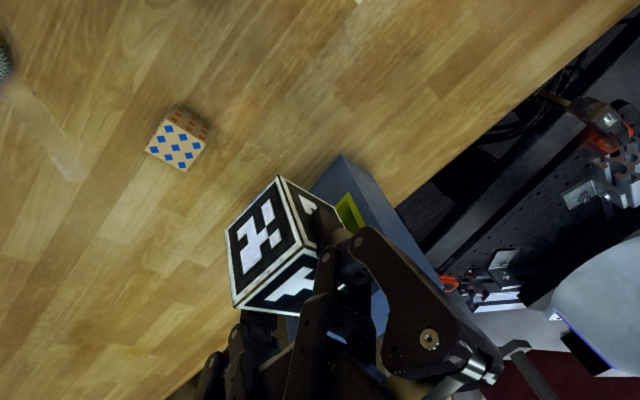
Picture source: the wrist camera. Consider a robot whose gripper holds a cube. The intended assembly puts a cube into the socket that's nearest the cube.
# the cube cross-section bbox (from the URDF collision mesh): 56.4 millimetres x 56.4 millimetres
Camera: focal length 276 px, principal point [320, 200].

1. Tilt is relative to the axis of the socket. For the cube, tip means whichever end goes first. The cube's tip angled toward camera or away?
away

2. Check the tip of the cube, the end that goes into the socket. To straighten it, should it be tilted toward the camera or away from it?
Toward the camera

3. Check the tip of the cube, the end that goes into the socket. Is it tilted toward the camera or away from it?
Away from it

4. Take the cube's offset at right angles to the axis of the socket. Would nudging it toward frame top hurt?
No

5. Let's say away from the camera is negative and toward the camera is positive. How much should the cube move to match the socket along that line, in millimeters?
-6.6 mm

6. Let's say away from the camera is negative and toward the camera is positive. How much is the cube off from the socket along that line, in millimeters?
+6.6 mm

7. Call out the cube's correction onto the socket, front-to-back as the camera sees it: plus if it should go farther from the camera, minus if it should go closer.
+6.6 mm
